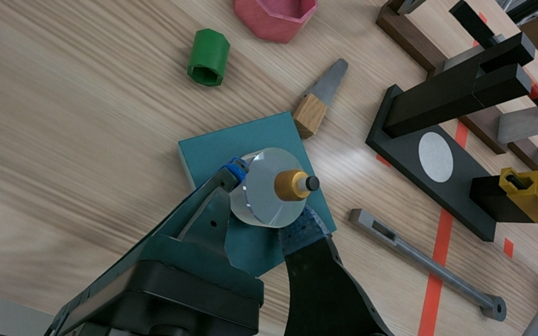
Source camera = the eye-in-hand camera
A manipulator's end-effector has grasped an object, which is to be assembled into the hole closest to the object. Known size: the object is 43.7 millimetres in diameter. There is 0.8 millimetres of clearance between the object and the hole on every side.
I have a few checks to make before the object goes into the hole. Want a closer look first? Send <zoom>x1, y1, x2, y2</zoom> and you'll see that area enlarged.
<zoom>190, 120, 340, 270</zoom>
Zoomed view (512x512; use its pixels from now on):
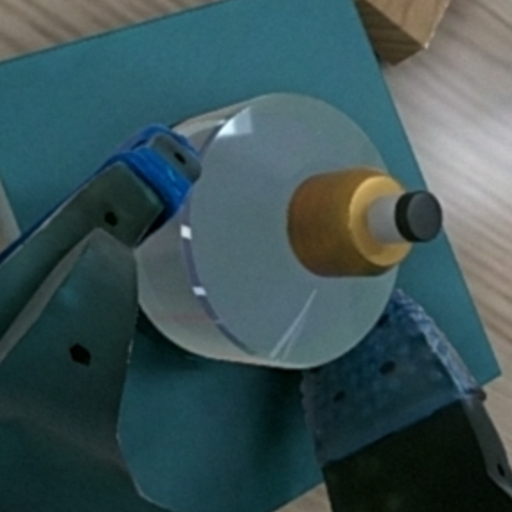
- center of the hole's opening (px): (219, 236)
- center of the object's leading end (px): (229, 234)
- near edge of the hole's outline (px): (101, 268)
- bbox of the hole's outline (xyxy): [98, 118, 328, 361]
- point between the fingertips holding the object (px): (265, 203)
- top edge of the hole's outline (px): (189, 119)
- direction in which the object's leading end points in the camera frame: [-0.58, 0.12, 0.80]
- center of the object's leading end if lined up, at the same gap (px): (229, 234)
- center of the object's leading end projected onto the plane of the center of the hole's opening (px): (220, 236)
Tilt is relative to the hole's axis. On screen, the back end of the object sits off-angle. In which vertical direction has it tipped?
Down
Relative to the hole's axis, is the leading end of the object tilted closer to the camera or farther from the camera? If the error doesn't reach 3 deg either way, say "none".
closer
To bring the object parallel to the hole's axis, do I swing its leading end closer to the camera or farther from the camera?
farther
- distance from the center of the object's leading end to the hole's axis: 0 mm
